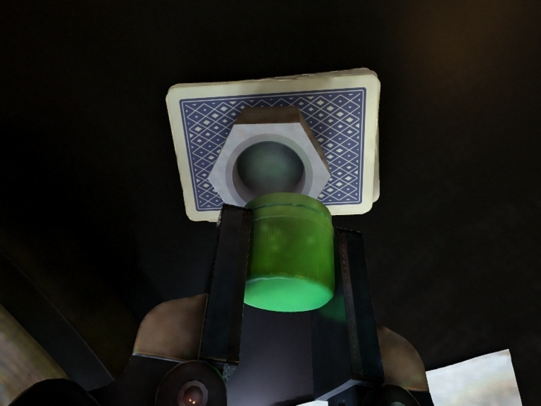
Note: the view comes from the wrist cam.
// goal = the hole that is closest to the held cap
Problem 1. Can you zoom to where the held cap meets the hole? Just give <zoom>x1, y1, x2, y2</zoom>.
<zoom>140, 120, 410, 390</zoom>
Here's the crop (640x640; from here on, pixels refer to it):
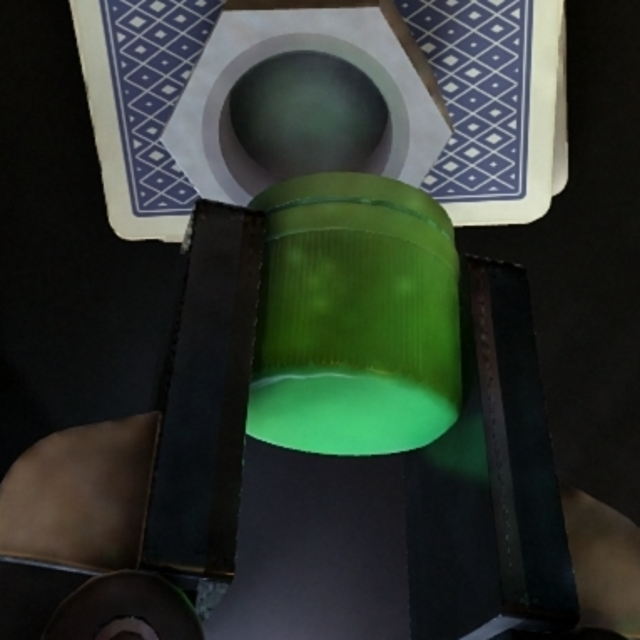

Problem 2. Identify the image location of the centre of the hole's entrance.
(305, 136)

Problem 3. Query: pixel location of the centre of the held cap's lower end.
(346, 233)

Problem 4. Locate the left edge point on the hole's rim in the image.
(218, 130)

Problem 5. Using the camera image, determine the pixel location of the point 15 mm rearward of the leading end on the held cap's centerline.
(341, 351)

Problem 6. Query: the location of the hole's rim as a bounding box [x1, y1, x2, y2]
[218, 50, 392, 215]

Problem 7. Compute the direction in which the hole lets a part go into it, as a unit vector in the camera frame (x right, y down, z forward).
[0.04, -0.40, 0.92]

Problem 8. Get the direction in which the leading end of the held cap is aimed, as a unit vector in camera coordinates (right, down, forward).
[0.06, -0.83, 0.56]

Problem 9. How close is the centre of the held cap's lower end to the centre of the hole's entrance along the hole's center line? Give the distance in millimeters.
33 mm

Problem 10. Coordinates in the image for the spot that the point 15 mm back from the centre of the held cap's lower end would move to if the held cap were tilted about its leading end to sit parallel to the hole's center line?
(346, 297)

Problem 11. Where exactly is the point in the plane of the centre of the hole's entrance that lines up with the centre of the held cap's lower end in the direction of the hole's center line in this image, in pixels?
(346, 137)

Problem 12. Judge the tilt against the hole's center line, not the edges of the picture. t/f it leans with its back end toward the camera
false
